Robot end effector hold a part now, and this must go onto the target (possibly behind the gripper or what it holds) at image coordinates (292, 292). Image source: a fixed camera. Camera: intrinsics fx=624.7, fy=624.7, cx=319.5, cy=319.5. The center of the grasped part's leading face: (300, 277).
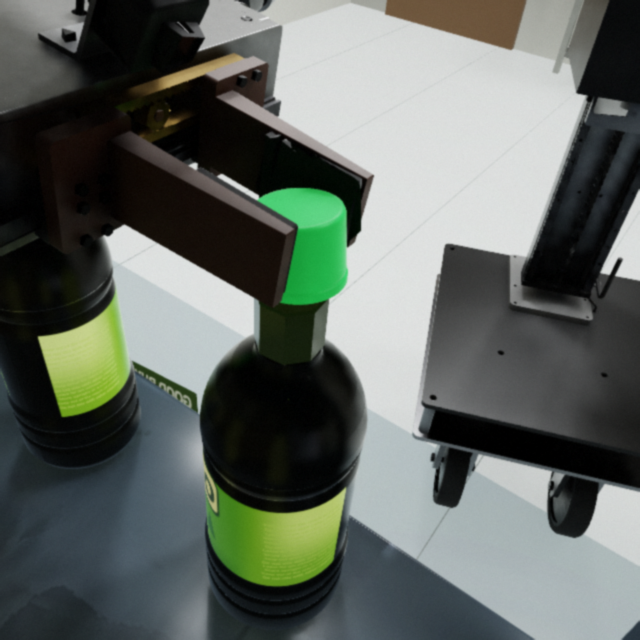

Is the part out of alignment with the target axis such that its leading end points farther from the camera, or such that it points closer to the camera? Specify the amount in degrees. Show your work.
Leading end at (300, 277)
20 mm back along its center line: (298, 221)
If it were straight, that would be at (304, 225)
The difference has a component of 3.0 px farther from the camera
At about 1.83 px/mm, that's 3.0 / 1.83 = 1.6 mm
Its top leans asin(1.6 / 20) = 5° that way, so its leading end points closer to the camera
=> 5° closer

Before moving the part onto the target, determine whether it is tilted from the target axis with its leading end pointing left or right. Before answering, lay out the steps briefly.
Leading end at (300, 277)
20 mm back along its center line: (298, 221)
If it were straight, that would be at (304, 225)
The difference has a component of 5.7 px left
At about 3.34 px/mm, that's 5.7 / 3.34 = 1.7 mm
Its top leans asin(1.7 / 20) = 5° that way, so its leading end points right
=> Right
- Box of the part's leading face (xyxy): [253, 253, 347, 305]
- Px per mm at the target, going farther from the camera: 1.9
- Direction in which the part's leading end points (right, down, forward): [0.01, 0.80, 0.60]
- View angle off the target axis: 51°
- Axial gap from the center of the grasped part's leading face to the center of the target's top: 6.7 mm
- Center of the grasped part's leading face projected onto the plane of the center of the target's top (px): (299, 294)
